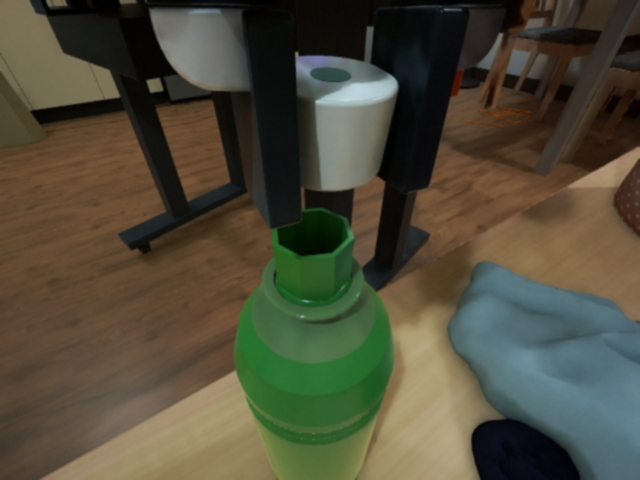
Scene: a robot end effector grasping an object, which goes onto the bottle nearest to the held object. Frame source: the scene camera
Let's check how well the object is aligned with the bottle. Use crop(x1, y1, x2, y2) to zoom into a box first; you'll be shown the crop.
crop(150, 20, 460, 330)
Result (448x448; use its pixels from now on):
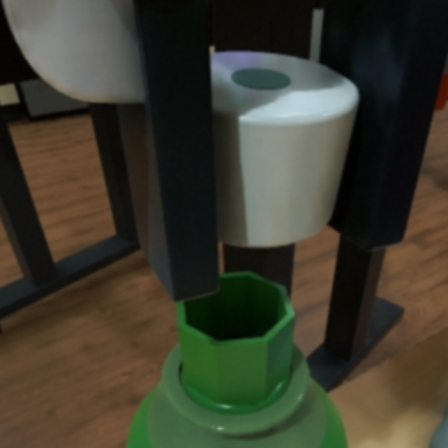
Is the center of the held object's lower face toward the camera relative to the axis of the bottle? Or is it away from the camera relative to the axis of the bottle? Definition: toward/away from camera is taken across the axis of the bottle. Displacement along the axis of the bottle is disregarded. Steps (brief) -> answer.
Leading end at (251, 200), bottle at (234, 305)
Gap along the axis ≈ 19.5 mm
Pushed straight on, it lands at (250, 286)
Its miss has a component of 18.8 px away from the camera
Scale that way ≈ 2.95 px/mm
Offset = 18.8 / 2.95 = 6.4 mm
So: away
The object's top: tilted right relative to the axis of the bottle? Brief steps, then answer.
Leading end at (251, 200)
20 mm back along its center line: (260, 83)
If it were straight, that would be at (252, 79)
The difference has a component of 8.3 px right
At about 6.55 px/mm, that's 8.3 / 6.55 = 1.3 mm
Its top leans asin(1.3 / 20) = 4° that way, so its leading end points left
So: yes
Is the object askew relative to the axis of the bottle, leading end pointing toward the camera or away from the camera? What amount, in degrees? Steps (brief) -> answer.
If it were straight, the object would be seen about 64° from end-on
It's seen about 60° from end-on
Its top leans 64 - 60 = 4° toward the camera, so its leading end points away from the camera
So: 4° away
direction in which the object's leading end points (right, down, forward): [-0.06, 0.70, 0.71]
